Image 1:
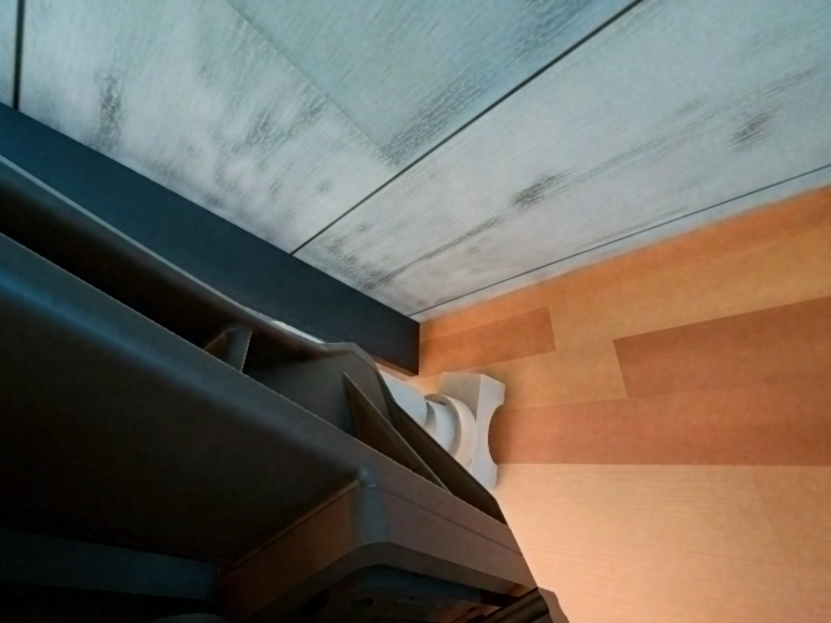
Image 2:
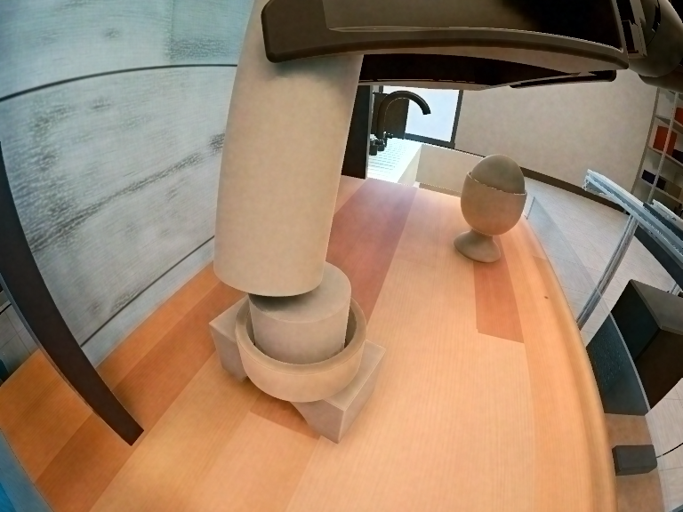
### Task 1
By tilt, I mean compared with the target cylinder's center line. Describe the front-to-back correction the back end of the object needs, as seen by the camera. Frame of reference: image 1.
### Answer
Leaning away from the camera
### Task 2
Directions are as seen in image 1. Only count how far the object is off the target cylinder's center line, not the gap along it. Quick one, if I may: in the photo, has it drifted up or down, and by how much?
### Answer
Up, 6 mm
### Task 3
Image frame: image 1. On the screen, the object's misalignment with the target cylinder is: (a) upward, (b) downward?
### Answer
(a) upward
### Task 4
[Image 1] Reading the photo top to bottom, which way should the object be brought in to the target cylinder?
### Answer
Toward the bottom
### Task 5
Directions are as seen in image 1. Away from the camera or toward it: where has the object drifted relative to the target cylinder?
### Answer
Away from it
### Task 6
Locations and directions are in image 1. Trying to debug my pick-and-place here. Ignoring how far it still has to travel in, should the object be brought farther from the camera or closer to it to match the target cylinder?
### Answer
Closer
